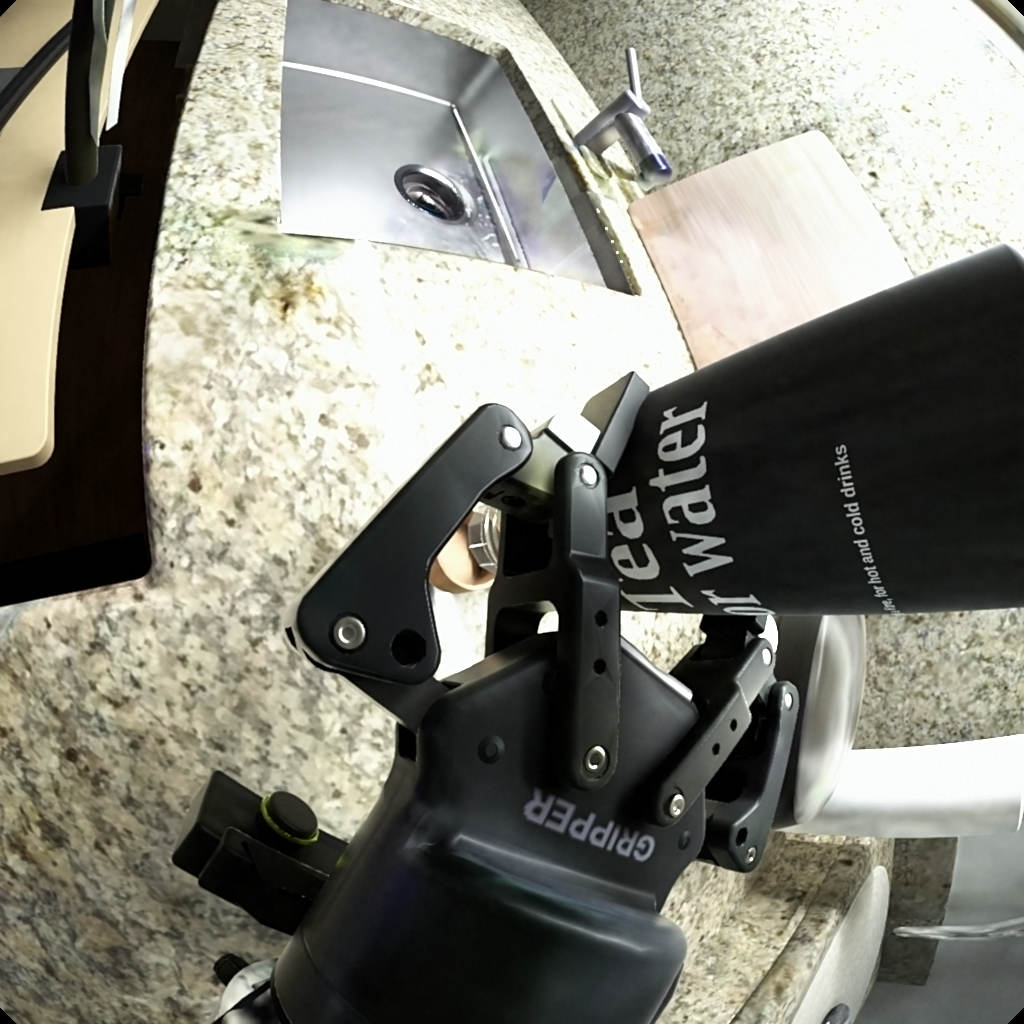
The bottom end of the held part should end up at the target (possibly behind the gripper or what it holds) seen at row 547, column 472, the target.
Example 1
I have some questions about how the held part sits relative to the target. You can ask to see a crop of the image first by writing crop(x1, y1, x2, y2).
crop(340, 290, 760, 710)
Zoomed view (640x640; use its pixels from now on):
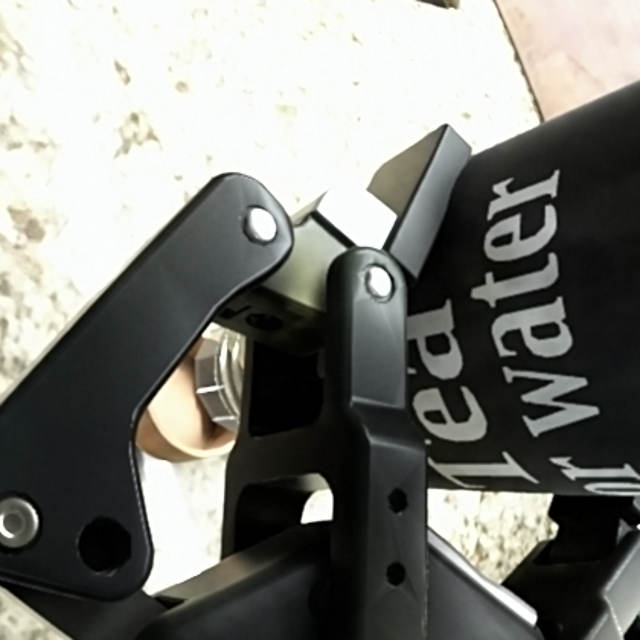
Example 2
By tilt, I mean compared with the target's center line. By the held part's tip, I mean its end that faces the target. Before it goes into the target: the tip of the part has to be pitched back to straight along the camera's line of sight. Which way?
Toward the lens
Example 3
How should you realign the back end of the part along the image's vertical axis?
Tilt it up
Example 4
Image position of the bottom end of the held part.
(251, 374)
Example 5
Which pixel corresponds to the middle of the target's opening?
(202, 392)
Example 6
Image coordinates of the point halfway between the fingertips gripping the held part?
(546, 257)
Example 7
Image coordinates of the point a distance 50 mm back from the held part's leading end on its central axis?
(335, 358)
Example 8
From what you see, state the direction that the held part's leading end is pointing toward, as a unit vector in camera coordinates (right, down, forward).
[-0.47, 0.13, 0.87]
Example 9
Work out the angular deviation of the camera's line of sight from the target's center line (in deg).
34°
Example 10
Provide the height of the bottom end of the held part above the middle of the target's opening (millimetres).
29.6 mm
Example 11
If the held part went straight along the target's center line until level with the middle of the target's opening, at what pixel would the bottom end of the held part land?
(203, 391)
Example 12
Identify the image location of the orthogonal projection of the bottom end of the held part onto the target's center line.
(249, 375)
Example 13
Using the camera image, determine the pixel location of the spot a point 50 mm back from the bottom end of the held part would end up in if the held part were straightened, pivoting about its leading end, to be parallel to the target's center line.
(355, 337)
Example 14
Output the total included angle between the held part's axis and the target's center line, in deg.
11°
